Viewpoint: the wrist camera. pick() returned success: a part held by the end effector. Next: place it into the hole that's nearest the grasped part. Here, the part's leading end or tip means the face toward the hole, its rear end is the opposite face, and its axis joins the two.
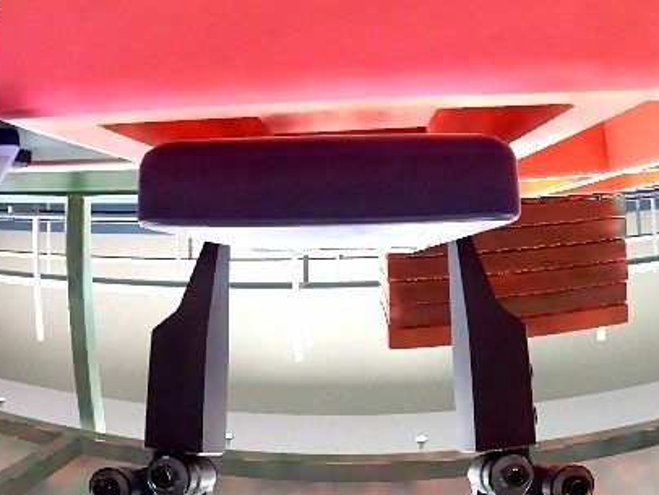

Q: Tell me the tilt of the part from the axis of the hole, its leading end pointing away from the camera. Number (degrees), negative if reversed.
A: 4
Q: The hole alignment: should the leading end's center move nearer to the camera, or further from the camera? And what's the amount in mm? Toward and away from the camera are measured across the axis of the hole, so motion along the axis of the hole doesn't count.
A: Can't tell exactly from this view: probably between 7 mm nearer and 10 mm further. I'd look again from closer, or from another side.
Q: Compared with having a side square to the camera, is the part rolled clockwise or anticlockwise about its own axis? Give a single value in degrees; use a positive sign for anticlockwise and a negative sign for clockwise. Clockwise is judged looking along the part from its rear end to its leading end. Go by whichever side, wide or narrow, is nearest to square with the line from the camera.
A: 2
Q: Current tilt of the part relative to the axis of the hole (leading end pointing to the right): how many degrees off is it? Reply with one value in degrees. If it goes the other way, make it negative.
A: 1
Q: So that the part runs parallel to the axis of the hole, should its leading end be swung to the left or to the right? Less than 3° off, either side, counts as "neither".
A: neither
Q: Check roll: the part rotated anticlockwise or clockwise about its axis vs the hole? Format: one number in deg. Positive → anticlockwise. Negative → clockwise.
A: -1
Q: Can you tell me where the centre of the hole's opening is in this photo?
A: (347, 169)
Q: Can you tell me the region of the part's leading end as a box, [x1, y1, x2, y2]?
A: [145, 124, 507, 218]
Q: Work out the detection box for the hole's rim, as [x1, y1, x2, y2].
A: [96, 102, 580, 190]
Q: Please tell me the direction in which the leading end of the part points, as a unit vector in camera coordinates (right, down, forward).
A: [-0.02, -0.97, 0.25]
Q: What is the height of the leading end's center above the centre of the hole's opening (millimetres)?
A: 6
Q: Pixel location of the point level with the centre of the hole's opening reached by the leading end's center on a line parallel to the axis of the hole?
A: (337, 170)
